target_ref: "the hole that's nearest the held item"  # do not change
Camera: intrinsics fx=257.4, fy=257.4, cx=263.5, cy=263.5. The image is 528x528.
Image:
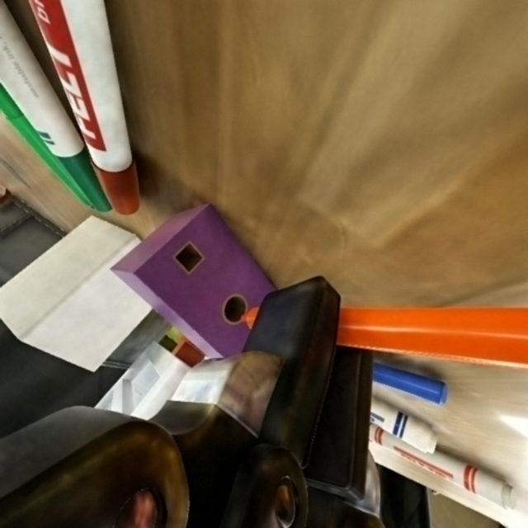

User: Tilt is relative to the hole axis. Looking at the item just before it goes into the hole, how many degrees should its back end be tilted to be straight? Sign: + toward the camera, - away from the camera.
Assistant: -7°
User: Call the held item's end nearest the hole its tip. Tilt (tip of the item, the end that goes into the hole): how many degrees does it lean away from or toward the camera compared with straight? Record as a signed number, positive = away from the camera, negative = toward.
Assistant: 7°
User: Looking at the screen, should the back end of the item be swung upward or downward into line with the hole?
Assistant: downward
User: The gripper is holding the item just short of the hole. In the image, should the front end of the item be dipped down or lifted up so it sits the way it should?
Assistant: up
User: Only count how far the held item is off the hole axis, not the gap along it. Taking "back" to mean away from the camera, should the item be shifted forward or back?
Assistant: back
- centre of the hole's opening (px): (235, 309)
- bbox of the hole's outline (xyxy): [224, 296, 245, 322]
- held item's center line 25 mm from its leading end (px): (283, 320)
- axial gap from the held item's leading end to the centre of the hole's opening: 9.1 mm
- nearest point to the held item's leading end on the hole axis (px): (248, 312)
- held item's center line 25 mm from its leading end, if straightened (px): (287, 331)
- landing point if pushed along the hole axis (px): (229, 313)
